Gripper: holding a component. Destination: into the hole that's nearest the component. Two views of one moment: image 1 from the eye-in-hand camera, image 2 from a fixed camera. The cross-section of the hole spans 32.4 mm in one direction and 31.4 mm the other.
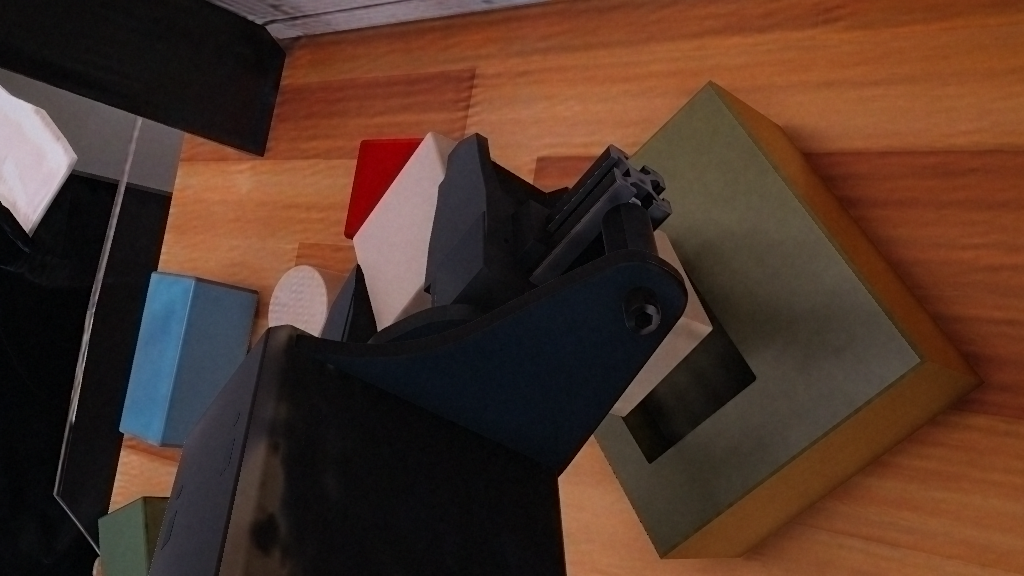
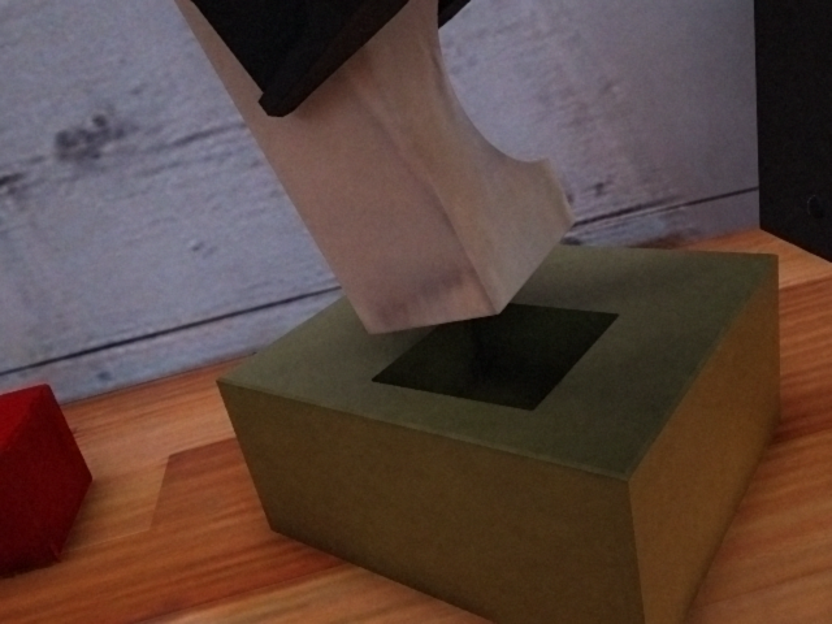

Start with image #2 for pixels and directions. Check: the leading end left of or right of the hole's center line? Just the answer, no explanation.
Left
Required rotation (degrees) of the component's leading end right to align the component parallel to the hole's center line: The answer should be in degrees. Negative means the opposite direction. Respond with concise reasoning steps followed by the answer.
Leading end at (473, 279)
30 mm back along its center line: (392, 126)
If it were straight, that would be at (439, 109)
The difference has a component of 50.1 px left
At about 6.18 px/mm, that's 50.1 / 6.18 = 8.1 mm
Its rear end leans asin(8.1 / 30) = 16° that way, so its leading end points right
Answer: -16
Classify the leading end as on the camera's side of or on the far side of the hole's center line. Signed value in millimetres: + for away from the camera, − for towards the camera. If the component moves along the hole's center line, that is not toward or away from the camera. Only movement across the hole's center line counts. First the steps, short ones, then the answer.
Image #2: leading end at (473, 279), hole at (496, 347)
Image #1: leading end at (645, 325), hole at (665, 366)
Let g be the gap along the axis, d the offset away from image #2's camera, and s the offset to the right in image #2
s ≈ -1.7 mm
In image #2 it looks 12.4 mm out along the axis: 0.89 g + 0.46 d = 12.4
In image #1 it looks -7.6 mm across the axis (down is positive): -1.0 d + 0.08 s = -7.6
Solving: g = 10.1 mm, d = 7.5 mm
Answer: 7.5
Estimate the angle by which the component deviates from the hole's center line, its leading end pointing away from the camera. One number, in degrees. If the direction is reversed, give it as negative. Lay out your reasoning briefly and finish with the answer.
If it were straight, the component would be seen about 68° from end-on
It's seen about 71° from end-on
Its rear end leans 71 - 68 = 3° away from the camera, so its leading end points towards the camera
Answer: -3
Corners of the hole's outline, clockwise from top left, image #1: (584, 355), (683, 267), (757, 378), (647, 466)
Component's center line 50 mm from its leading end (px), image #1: (456, 260)
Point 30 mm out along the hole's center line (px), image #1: (588, 347)
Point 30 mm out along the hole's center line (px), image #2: (464, 179)
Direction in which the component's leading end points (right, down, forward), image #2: [0.47, 0.82, 0.33]
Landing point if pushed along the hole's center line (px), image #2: (483, 330)
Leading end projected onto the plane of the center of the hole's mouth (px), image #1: (669, 332)
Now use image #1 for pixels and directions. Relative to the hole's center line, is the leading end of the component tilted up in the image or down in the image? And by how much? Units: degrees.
Down, 3°
